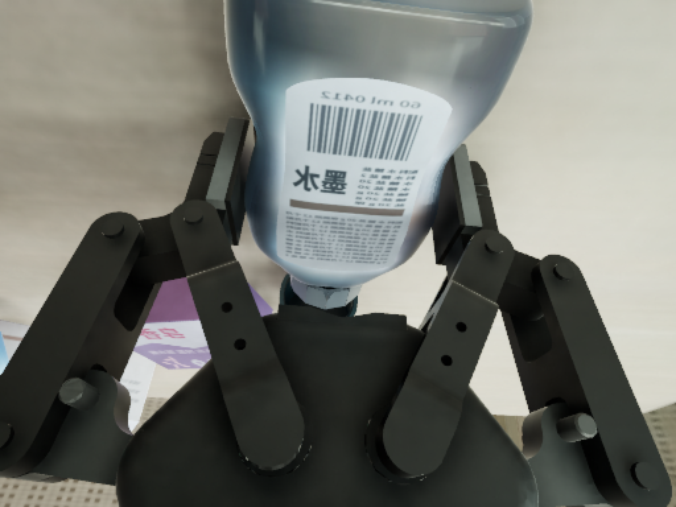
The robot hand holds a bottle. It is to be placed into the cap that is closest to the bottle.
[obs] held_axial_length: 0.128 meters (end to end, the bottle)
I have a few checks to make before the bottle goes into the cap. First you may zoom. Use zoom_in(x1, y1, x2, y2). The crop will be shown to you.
zoom_in(150, 40, 510, 400)
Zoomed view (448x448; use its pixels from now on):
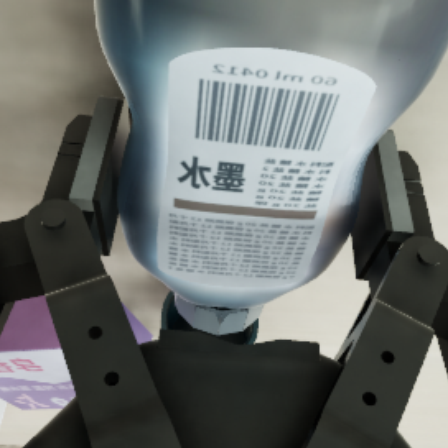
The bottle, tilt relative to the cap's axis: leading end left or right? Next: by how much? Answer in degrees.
1.1 deg left
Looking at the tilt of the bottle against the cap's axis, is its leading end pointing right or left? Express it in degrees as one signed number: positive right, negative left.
-1.1
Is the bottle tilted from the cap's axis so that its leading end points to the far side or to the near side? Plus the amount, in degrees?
1.1 deg to the far side
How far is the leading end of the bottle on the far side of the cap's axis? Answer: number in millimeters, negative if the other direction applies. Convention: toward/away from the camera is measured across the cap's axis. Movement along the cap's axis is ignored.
1
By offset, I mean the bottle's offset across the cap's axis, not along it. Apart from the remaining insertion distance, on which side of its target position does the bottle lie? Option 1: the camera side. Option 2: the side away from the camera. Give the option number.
2
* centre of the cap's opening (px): [210, 318]
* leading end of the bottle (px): [219, 292]
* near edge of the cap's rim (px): [204, 357]
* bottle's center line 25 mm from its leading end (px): [226, 255]
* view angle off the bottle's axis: 30.2 deg
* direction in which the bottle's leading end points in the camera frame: [-0.12, 0.54, 0.83]
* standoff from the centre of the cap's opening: 18 mm
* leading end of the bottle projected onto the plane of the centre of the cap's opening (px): [215, 315]
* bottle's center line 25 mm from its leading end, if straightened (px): [225, 254]
